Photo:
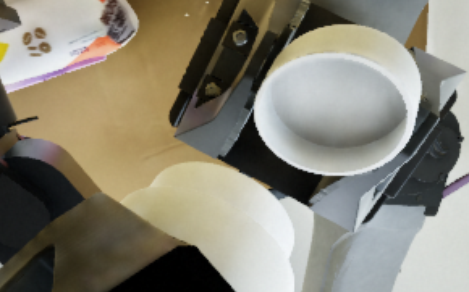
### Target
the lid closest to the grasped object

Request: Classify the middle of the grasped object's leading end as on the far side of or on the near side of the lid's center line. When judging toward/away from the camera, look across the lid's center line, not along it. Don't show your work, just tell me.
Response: far side
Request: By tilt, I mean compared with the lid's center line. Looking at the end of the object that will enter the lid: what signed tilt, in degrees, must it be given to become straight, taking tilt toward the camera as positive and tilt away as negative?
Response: 4.7°
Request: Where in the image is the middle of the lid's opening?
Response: (326, 121)
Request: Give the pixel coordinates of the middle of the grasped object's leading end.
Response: (216, 222)
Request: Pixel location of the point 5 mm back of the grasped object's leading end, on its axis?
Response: (206, 241)
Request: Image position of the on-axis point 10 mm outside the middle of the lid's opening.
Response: (315, 151)
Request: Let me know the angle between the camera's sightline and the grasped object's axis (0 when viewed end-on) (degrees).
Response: 51.8
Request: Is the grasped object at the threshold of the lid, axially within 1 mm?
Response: no
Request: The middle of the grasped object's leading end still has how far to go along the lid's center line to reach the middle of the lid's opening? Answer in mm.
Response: 35.4 mm
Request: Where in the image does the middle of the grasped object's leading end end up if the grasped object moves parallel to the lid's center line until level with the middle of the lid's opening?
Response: (273, 108)
